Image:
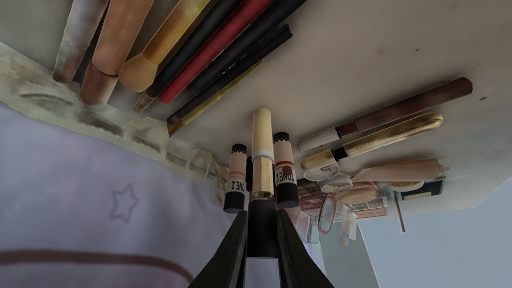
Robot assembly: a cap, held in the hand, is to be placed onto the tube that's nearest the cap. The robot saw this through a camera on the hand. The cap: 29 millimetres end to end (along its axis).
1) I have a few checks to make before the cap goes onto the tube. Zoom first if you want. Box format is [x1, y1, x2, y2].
[210, 180, 310, 280]
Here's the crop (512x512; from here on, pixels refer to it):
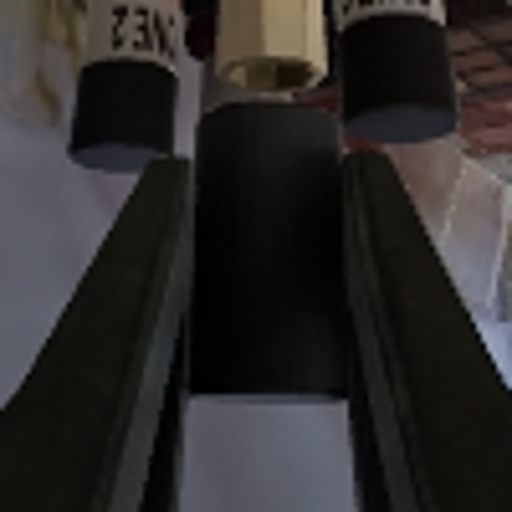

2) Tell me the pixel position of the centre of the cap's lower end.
(268, 122)

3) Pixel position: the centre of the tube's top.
(271, 76)

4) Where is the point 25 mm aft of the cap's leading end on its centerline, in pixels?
(269, 354)

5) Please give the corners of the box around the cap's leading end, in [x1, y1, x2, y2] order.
[196, 97, 341, 144]

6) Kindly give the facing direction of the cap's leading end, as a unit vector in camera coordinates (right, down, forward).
[0.02, -0.79, 0.62]

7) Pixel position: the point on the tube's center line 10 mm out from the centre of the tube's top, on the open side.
(272, 156)

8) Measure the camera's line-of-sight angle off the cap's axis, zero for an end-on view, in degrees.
72 deg

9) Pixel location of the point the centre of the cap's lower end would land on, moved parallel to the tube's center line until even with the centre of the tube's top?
(267, 81)

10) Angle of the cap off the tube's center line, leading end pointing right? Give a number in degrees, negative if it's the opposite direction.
0

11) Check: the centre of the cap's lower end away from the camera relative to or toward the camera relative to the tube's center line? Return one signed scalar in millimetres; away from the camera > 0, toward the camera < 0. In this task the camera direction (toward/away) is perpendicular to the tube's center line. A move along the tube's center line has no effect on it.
1.8

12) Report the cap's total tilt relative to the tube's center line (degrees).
1 deg
